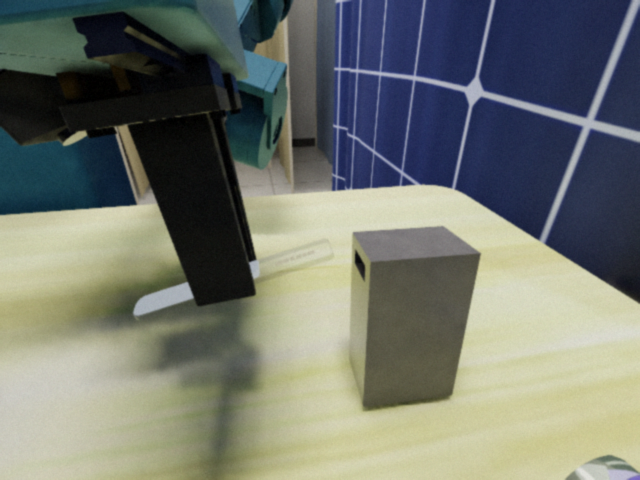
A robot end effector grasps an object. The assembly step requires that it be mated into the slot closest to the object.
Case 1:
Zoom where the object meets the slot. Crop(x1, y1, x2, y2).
crop(230, 150, 400, 320)
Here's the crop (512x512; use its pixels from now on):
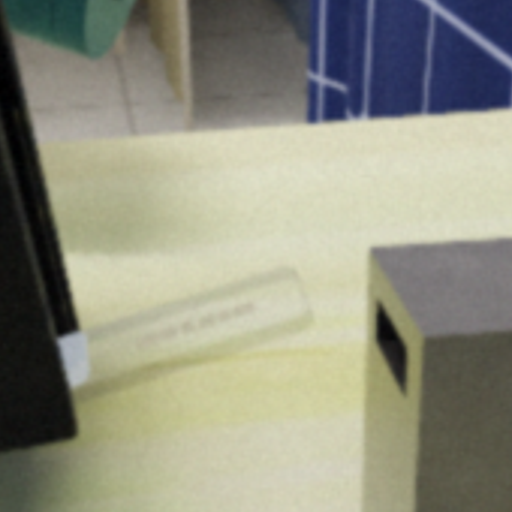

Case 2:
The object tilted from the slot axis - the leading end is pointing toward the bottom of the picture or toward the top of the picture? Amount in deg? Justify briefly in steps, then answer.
Leading end at (304, 293)
30 mm back along its center line: (107, 356)
If it were straight, that would be at (95, 308)
The difference has a component of 48.9 px toward the bottom of the picture
At about 6.97 px/mm, that's 48.9 / 6.97 = 7.0 mm
Its back end leans asin(7.0 / 30) = 13° that way, so its leading end points toward the top of the picture
Answer: Up, 13°

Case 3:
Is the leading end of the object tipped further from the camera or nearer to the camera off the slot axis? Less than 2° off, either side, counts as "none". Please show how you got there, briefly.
If it were straight, the object would be seen about 81° from end-on
It's seen about 88° from end-on
Its back end leans 88 - 81 = 7° further from the camera, so its leading end points nearer to the camera
Answer: Nearer

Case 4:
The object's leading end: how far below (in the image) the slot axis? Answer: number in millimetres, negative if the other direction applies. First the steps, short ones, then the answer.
Leading end at (304, 293), slot at (390, 345)
Gap along the axis ≈ 12.0 mm
Pushed straight in, it lands at (384, 287)
Its miss has a component of 58.1 px toward the top of the picture
Scale that way ≈ 6.84 px/mm
Offset = 58.1 / 6.84 = 8.5 mm
Answer: -8.5

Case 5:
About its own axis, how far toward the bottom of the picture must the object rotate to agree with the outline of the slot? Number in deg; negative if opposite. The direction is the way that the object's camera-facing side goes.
-13

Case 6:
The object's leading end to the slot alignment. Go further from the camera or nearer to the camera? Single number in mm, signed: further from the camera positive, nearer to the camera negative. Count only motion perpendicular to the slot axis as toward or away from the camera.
-0.9

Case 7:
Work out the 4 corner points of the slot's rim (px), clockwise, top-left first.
(377, 296), (407, 349), (405, 399), (375, 341)

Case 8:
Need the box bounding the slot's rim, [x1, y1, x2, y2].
[375, 296, 407, 399]

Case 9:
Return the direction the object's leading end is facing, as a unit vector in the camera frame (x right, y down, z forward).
[0.95, -0.31, 0.02]
